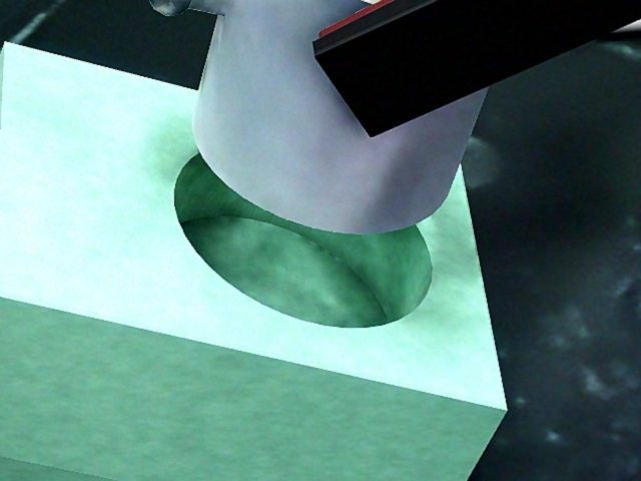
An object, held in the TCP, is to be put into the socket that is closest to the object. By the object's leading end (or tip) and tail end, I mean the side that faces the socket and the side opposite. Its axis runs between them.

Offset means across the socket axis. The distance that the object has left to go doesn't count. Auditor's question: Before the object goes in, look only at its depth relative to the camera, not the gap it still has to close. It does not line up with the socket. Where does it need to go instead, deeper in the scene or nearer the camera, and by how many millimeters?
Nearer the camera, 9.0 mm
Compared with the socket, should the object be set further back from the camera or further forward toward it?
Further forward
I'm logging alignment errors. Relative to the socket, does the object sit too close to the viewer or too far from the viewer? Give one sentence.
It sits too far from the viewer.
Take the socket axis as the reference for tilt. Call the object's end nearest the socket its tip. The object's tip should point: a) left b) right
a
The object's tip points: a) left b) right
b
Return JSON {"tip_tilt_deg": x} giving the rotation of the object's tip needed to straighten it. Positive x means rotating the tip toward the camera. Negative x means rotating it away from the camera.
{"tip_tilt_deg": 2}
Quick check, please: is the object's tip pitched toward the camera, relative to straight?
No
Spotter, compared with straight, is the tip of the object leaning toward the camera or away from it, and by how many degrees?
Away from the camera, 2°
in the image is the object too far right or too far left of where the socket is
too far left
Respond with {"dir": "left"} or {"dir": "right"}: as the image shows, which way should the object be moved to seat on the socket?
{"dir": "right"}
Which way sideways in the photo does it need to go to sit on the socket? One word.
right
